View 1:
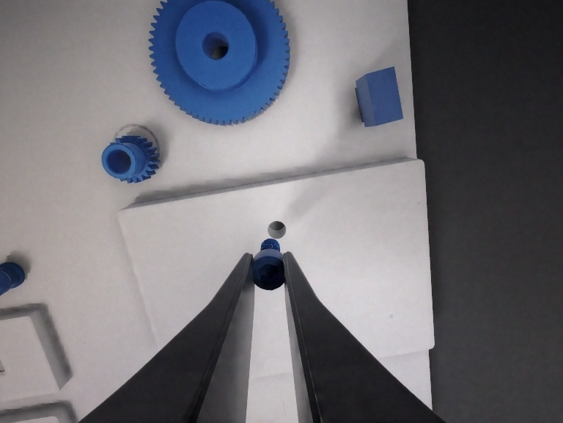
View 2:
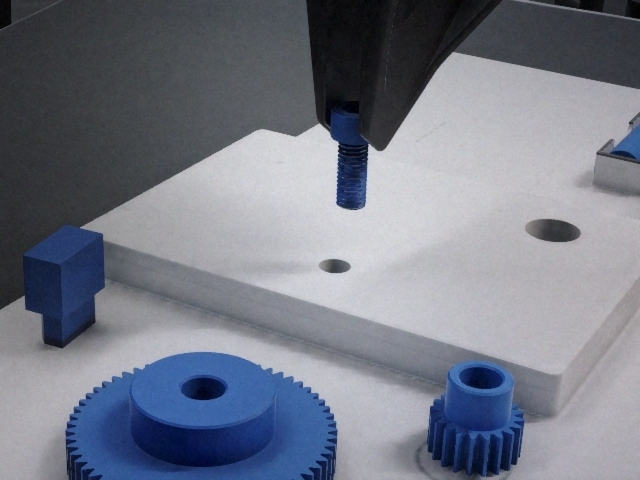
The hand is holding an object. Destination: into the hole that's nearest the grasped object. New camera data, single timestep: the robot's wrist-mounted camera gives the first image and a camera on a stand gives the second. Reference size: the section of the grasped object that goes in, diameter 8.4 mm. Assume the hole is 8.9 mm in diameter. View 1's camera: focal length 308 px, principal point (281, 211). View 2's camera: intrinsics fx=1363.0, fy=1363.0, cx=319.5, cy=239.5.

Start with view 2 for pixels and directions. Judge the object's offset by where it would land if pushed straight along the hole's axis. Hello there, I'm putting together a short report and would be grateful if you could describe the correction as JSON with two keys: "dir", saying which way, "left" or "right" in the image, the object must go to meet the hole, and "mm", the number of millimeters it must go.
{"dir": "left", "mm": 3.5}
